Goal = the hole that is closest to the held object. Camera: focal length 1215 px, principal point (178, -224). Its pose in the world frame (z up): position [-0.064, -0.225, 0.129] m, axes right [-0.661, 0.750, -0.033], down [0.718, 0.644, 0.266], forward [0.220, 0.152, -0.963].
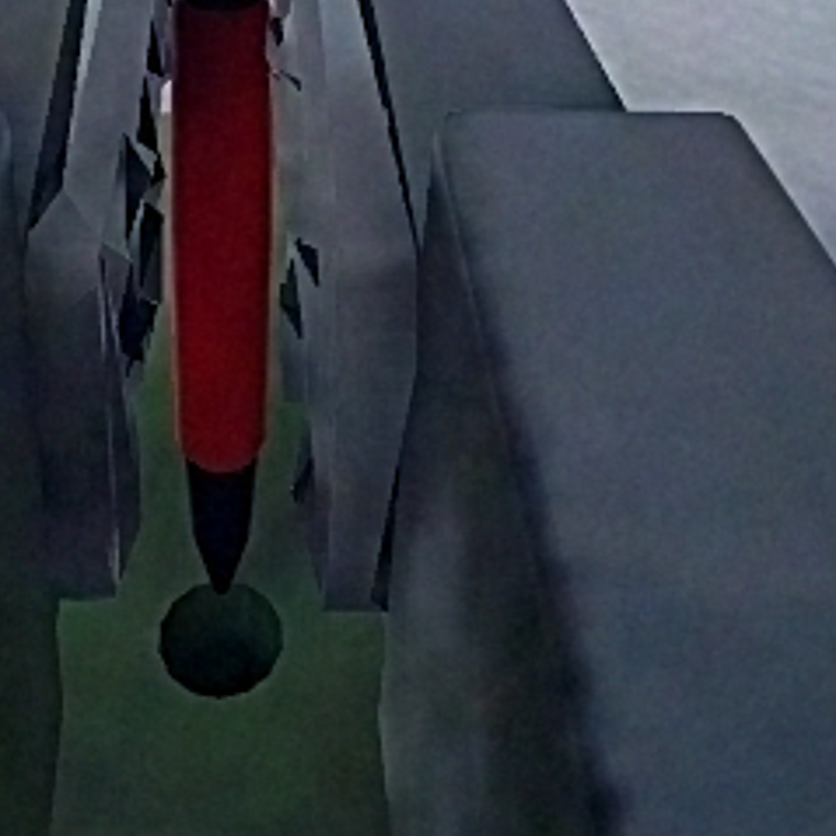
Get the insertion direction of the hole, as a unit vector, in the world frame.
[0.69, 0.72, 0.00]
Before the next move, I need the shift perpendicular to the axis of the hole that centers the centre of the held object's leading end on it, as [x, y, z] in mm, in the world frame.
[0.1, -0.1, 2.2]
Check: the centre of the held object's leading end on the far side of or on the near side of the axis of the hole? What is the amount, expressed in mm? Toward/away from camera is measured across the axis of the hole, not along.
Far side, 2.2 mm
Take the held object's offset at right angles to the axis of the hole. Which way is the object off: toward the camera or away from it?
Away from the camera, 2.2 mm.
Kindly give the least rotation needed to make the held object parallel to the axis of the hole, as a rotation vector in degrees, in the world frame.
[0, 0, 4]
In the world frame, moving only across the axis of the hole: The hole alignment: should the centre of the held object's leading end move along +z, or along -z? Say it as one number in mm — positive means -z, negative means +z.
-2.2
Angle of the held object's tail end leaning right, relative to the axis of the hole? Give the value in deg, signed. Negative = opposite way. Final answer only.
4
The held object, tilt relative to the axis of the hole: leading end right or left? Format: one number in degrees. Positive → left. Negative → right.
4
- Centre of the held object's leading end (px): (221, 586)
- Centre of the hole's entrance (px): (220, 636)
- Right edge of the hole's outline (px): (282, 629)
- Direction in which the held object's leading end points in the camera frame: [0.01, 0.96, 0.26]
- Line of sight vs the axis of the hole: 39°
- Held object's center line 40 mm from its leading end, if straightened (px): (171, 57)
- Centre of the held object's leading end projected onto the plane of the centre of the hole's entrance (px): (223, 605)
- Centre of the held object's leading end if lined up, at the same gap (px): (218, 617)
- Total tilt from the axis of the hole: 4°
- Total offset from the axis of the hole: 2.2 mm
